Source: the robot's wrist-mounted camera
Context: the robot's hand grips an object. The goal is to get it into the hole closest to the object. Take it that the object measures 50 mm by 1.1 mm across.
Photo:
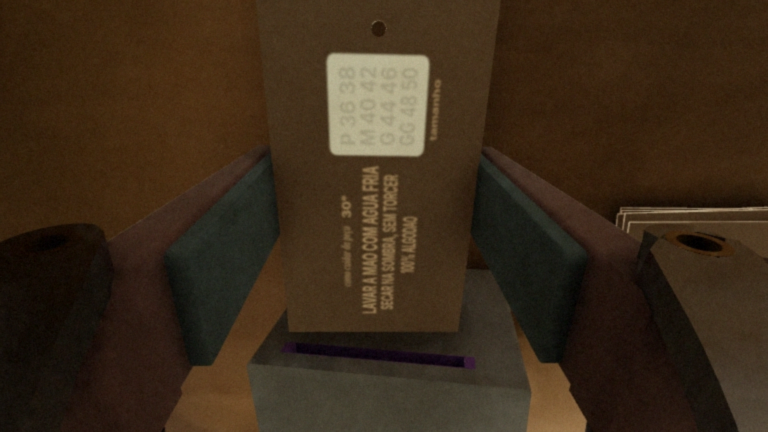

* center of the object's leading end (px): (374, 330)
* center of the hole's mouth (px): (375, 354)
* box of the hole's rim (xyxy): [289, 342, 464, 367]
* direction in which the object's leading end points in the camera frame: [-0.02, 0.91, 0.41]
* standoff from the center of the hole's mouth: 9 mm
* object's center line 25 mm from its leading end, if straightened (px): (370, 254)
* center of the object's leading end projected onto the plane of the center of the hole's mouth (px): (375, 354)
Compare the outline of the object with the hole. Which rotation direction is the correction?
Clockwise
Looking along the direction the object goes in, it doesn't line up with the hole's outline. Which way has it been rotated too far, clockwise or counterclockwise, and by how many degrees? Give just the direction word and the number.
counterclockwise 10.7
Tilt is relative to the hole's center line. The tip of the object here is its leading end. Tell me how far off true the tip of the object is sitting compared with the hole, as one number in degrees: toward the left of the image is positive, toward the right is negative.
2.9°
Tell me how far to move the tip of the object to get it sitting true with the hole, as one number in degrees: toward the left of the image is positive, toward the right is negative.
-2.9°
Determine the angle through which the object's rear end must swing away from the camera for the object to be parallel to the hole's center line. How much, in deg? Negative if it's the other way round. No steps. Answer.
3.8
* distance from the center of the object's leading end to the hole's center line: 0 mm
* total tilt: 4.8°
